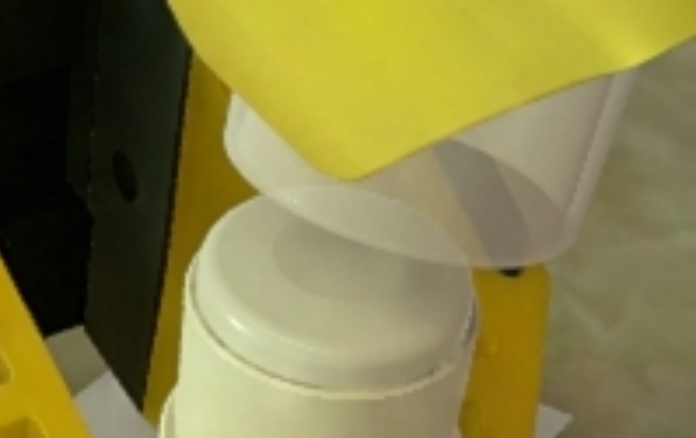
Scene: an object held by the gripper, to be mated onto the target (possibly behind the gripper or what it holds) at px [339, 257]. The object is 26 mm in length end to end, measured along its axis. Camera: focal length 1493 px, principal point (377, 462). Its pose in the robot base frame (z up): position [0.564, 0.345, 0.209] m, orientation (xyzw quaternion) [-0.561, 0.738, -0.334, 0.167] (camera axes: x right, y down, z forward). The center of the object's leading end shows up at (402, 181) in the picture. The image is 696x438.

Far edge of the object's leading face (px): (404, 120)
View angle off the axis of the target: 51 degrees
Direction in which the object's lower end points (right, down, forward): [-0.25, 0.81, 0.52]
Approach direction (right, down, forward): [-0.13, 0.68, 0.72]
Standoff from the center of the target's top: 7.9 mm
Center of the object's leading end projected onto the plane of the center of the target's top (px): (387, 269)
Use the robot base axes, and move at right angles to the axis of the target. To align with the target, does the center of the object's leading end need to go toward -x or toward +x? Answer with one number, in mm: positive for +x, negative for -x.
1.9
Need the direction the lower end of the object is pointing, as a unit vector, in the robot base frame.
[-0.18, 0.20, -0.96]
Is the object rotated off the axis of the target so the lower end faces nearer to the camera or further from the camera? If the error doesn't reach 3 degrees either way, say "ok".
Nearer
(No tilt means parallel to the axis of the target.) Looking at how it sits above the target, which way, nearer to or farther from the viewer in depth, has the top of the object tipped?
Away from the viewer
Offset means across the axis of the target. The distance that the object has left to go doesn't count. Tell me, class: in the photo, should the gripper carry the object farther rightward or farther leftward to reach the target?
It should carry it farther leftward.
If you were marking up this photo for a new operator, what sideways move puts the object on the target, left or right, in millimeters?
Left, 3.6 mm
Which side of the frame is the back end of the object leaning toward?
Right
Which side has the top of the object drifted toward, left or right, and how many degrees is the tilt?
Right, 6°
